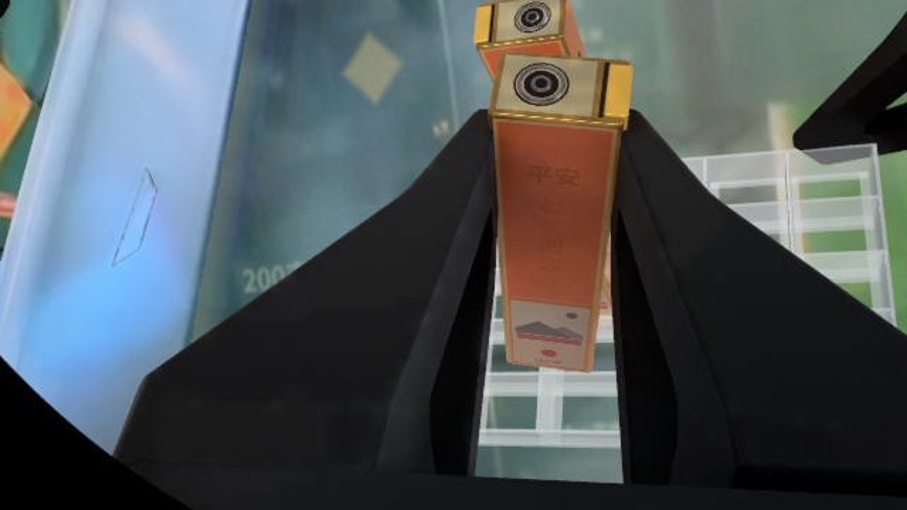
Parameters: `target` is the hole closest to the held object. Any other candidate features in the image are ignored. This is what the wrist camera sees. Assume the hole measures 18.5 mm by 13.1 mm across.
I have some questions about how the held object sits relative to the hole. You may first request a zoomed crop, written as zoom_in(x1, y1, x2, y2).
zoom_in(310, 130, 690, 510)
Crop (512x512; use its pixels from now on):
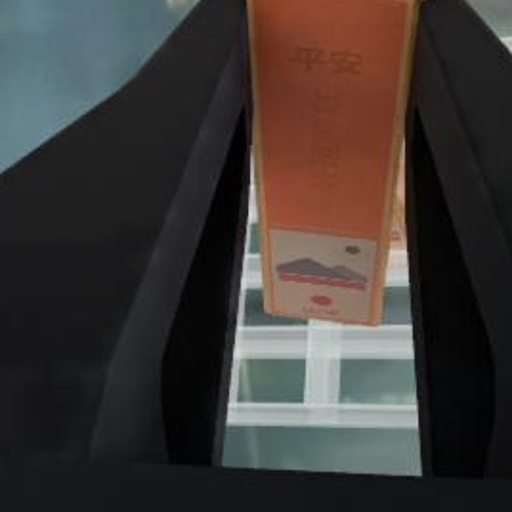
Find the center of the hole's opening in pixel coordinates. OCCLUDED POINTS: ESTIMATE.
(363, 366)
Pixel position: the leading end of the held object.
(325, 288)
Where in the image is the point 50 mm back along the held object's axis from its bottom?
(330, 113)
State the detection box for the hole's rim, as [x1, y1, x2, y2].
[308, 329, 417, 404]
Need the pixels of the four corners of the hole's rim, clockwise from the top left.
(312, 329), (417, 329), (416, 404), (308, 403)
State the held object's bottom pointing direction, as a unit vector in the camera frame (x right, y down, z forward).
[0.08, 0.50, 0.86]
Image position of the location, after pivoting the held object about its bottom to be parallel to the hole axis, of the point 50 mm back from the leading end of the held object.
(232, 149)
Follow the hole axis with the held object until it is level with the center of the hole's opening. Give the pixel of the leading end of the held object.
(361, 343)
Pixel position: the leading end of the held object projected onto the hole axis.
(326, 313)
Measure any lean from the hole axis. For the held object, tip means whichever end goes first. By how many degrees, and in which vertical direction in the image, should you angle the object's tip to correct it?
4° up
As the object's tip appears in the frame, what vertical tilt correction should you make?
Tip tilted up
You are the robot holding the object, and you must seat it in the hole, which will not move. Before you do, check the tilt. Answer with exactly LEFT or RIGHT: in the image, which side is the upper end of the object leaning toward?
RIGHT
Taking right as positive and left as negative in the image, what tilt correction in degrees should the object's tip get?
14°
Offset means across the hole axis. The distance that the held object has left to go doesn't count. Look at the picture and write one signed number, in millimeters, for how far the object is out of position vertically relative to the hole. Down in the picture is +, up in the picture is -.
-4.1 mm
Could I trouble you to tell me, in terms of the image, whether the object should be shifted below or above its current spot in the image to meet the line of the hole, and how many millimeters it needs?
Below, 4.1 mm
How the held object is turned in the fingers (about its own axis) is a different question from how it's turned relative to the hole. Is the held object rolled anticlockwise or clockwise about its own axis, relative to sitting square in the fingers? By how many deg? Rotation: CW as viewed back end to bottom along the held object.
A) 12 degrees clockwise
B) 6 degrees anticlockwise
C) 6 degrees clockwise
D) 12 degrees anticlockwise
C
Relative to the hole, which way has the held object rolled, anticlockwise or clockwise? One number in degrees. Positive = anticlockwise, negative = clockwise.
-4
